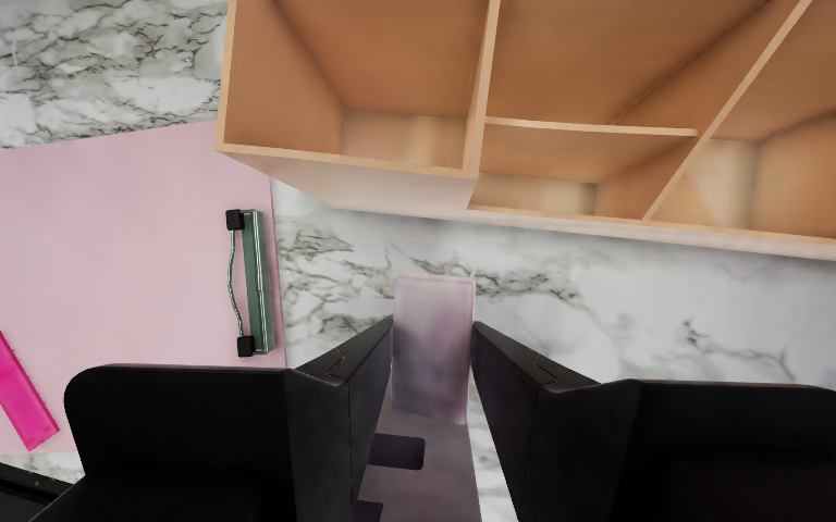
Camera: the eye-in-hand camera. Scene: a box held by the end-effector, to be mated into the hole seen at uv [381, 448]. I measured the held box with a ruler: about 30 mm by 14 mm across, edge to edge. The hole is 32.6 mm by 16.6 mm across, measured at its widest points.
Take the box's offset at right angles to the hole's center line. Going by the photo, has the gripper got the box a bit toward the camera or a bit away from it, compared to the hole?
A bit away from the camera, 8 mm.
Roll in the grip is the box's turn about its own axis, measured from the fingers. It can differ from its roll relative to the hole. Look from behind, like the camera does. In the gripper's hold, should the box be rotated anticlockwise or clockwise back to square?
It should be rotated anticlockwise by 15 degrees.
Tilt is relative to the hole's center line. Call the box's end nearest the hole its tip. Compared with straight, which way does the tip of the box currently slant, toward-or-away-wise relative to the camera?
Away from the camera
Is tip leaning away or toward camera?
away
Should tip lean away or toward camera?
toward
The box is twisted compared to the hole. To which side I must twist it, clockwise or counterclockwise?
Counterclockwise
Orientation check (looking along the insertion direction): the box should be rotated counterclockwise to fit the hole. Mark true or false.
True
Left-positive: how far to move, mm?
18 mm
